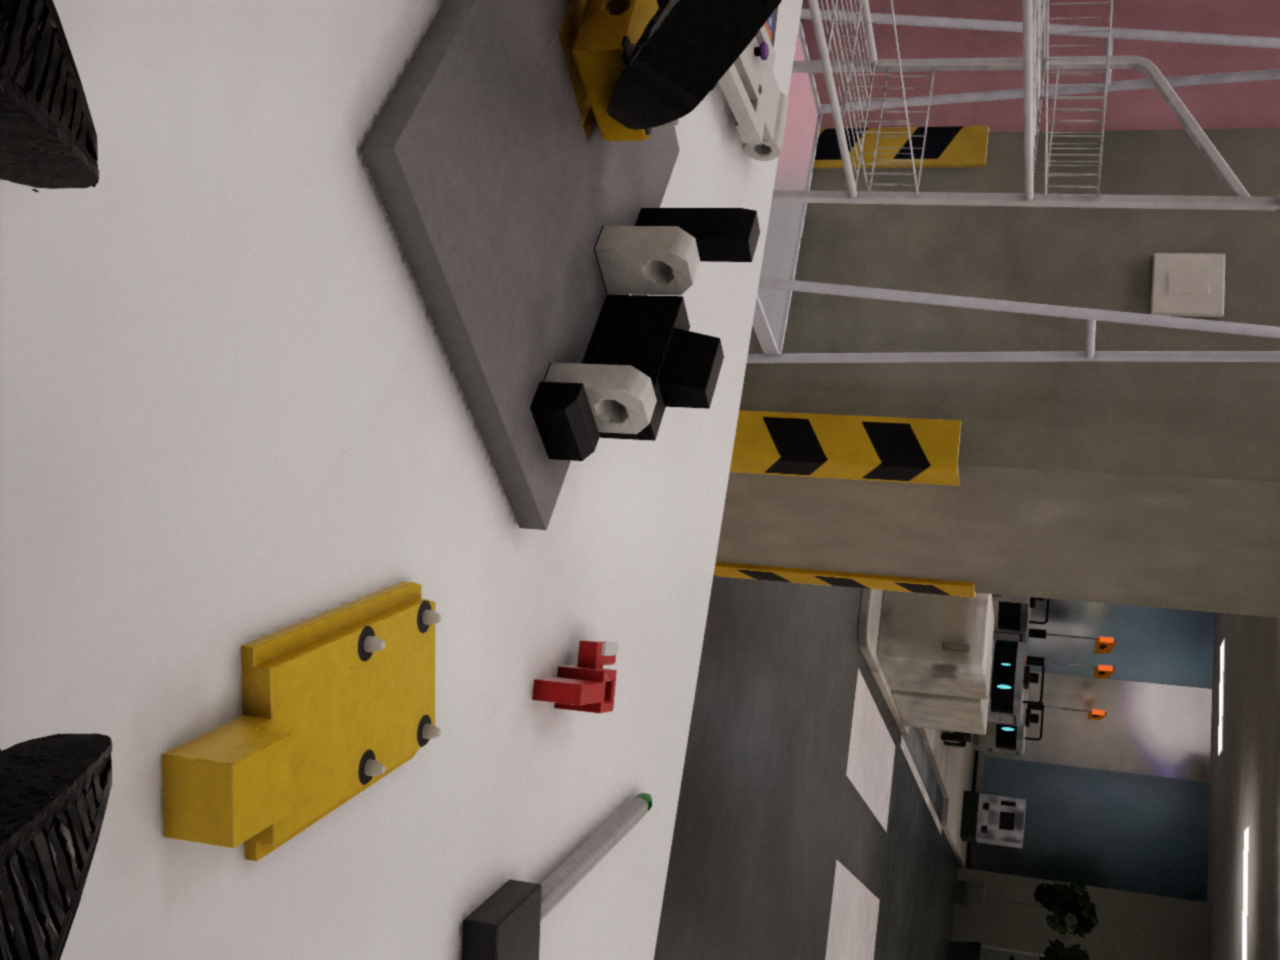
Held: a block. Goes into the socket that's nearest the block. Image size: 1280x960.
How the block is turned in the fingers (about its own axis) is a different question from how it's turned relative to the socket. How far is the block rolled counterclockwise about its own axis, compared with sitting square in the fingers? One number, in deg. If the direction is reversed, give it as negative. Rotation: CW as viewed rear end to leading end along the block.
12
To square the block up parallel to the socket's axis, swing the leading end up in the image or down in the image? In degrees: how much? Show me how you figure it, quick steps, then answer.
Leading end at (599, 52)
10 mm back along its center line: (625, 51)
If it were straight, that would be at (625, 51)
The difference has a component of 0.2 px down in the image
At about 2.79 px/mm, that's 0.2 / 2.79 = 0.1 mm
Its rear end leans asin(0.1 / 10) = 1° that way, so its leading end points up in the image
Final answer: 1 deg down
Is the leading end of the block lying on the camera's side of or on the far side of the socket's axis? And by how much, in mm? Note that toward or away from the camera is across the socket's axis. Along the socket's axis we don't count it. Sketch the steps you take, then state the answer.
Leading end at (599, 52), socket at (590, 52)
Gap along the axis ≈ 3.5 mm
Pushed straight in, it lands at (591, 52)
Its miss has a component of 0.5 px away from the camera
Scale that way ≈ 0.89 px/mm
Offset = 0.5 / 0.89 = 0.6 mm
Final answer: 0.6 mm to the far side
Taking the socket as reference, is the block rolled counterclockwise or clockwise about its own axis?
counterclockwise
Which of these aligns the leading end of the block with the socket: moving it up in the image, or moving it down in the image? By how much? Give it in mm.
0.3 mm up
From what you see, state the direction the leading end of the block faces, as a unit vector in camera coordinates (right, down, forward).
[-0.95, -0.06, 0.29]
